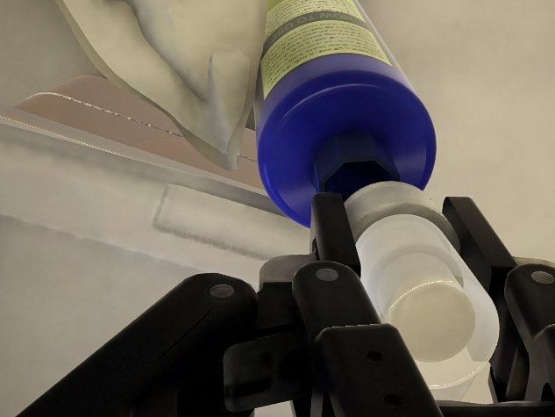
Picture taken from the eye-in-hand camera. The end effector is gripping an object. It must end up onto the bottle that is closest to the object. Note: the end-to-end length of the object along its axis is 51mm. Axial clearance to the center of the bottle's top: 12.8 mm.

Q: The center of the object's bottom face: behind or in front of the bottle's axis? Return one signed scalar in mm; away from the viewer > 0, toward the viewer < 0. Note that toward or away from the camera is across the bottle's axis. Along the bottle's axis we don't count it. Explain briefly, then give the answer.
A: Leading end at (387, 236), bottle at (359, 192)
Gap along the axis ≈ 12.8 mm
Pushed straight on, it lands at (377, 209)
Its miss has a component of 21.5 px away from the viewer
Scale that way ≈ 3.32 px/mm
Offset = 21.5 / 3.32 = 6.5 mm
Answer: 6.5
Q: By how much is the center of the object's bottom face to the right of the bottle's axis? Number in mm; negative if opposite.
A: 3.0
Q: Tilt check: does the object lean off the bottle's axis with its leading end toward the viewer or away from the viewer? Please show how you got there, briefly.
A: If it were straight, the object would be seen about 35° from end-on
It's seen about 22° from end-on
Its back end leans 35 - 22 = 13° toward the viewer, so its leading end points away from the viewer
Answer: away
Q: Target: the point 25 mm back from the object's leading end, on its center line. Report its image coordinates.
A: (408, 276)
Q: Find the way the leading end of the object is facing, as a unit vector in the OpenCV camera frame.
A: [-0.06, -0.24, 0.97]
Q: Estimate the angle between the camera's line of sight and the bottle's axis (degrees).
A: 31
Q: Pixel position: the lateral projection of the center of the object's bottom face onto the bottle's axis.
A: (368, 218)
